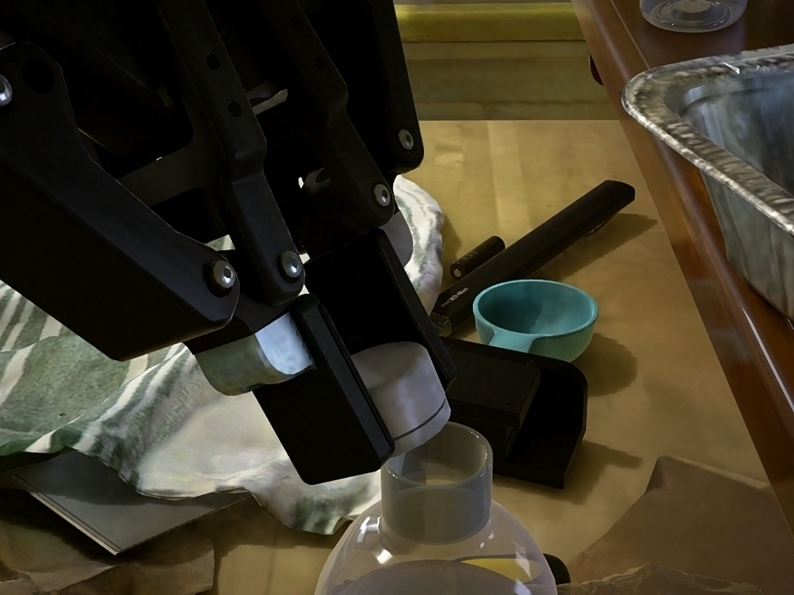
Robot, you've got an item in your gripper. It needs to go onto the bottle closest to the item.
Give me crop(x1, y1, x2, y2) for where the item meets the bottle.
crop(250, 265, 580, 595)
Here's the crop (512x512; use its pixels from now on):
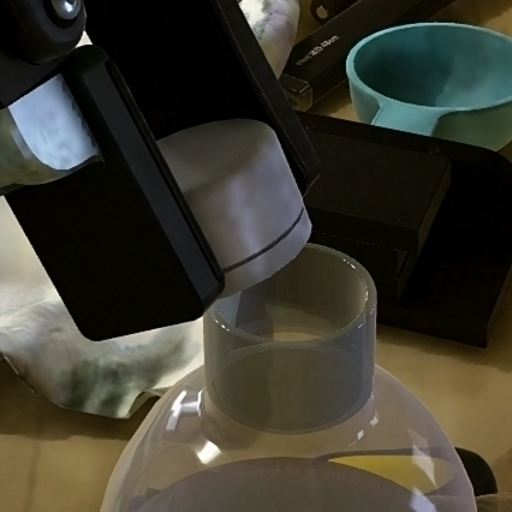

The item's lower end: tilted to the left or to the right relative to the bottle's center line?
Right

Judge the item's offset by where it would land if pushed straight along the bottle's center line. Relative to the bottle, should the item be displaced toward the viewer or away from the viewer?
Away from the viewer

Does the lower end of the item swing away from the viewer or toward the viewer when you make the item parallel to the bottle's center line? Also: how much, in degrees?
11.1° away
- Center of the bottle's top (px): x=290, y=291
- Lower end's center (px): x=222, y=258
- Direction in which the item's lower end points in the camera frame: [0.34, 0.90, 0.28]
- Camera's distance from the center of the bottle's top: 26.1 cm
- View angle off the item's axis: 67.4°
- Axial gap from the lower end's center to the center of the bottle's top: 14.6 mm
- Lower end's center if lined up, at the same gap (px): x=290, y=207
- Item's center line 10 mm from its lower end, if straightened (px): x=220, y=196
